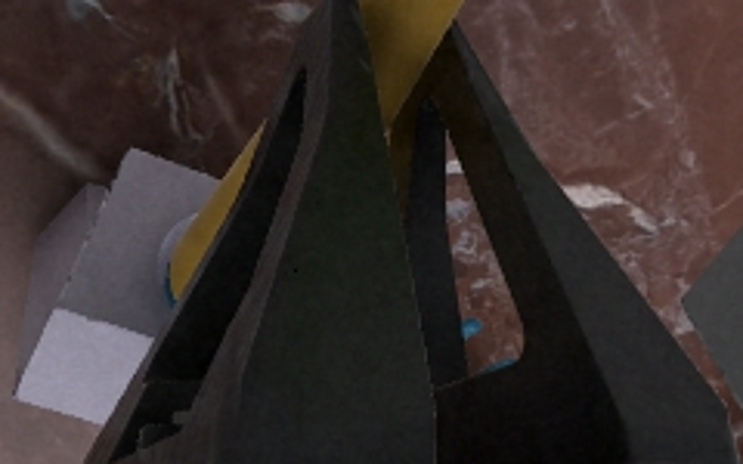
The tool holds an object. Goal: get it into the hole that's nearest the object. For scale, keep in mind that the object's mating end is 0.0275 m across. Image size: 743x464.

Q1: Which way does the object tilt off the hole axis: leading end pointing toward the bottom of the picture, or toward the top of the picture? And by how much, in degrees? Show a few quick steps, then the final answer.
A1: Leading end at x=222, y=288
50 mm back along its center line: x=311, y=151
If it were straight, that would be at x=305, y=170
The difference has a component of 21.9 px toward the top of the picture
At about 4.38 px/mm, that's 21.9 / 4.38 = 5.0 mm
Its tail end leans asin(5.0 / 50) = 6° that way, so its leading end points toward the bottom of the picture
Answer: 6° down
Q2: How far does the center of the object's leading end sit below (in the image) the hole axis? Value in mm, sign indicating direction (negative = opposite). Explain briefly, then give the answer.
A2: Leading end at x=222, y=288, hole at x=218, y=266
Gap along the axis ≈ 7.2 mm
Pushed straight in, it lands at x=212, y=302
Its miss has a component of 36.5 px toward the bottom of the picture
Scale that way ≈ 4.15 px/mm
Offset = 36.5 / 4.15 = 8.8 mm
Answer: +8.8
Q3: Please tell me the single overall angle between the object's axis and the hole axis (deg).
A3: 6
